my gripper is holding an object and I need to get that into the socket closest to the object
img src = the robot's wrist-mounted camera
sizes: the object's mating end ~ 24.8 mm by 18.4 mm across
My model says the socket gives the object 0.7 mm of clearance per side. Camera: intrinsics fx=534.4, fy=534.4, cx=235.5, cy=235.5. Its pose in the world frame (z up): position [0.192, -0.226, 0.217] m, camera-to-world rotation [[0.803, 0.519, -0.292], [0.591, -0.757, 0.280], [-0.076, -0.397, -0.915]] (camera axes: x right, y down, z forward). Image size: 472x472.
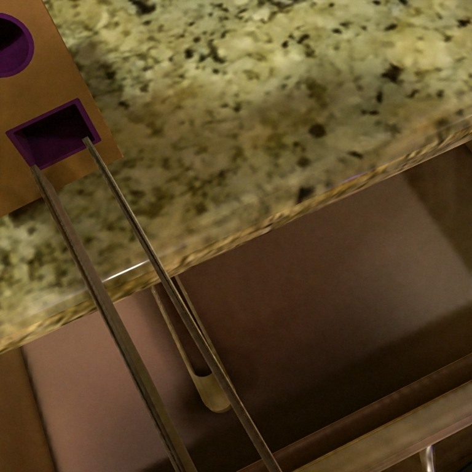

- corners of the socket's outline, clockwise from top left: x=12, y=132, x=74, y=103, x=95, y=140, x=37, y=168
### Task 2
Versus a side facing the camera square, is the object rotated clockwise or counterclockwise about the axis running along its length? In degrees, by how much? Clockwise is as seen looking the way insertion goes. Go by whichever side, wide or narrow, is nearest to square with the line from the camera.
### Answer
5° counterclockwise
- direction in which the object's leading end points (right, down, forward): [-0.50, -0.72, 0.48]
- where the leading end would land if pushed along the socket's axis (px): x=59, y=144
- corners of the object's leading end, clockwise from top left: x=28, y=166, x=86, y=134, x=102, y=160, x=48, y=190
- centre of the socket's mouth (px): x=55, y=136
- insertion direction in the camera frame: [-0.44, -0.67, 0.60]
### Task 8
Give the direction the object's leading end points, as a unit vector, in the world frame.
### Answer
[-0.92, 0.38, -0.12]
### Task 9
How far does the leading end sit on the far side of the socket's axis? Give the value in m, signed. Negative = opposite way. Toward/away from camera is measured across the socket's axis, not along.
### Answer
0.0043
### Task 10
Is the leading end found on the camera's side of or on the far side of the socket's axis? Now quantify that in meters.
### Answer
0.0043 m to the far side
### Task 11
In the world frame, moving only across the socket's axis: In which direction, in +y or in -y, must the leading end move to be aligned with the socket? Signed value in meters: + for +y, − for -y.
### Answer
0.0009
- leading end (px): x=66, y=163
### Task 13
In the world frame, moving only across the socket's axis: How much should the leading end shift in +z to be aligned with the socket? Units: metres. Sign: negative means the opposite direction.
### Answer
0.0041
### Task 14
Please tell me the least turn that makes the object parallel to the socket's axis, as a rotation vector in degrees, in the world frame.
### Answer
[-3, -7, -3]
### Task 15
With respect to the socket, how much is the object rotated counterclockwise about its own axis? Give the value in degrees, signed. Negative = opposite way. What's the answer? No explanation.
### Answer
1
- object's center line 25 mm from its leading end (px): x=90, y=207
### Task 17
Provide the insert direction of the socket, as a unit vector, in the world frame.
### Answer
[-0.87, 0.41, -0.25]
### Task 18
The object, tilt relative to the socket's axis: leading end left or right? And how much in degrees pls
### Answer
4° left
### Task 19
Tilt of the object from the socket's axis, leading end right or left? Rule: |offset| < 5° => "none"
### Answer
none
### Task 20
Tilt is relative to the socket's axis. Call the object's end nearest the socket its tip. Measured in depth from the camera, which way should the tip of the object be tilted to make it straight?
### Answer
Away from the camera
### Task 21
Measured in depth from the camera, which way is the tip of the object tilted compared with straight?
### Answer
Toward the camera
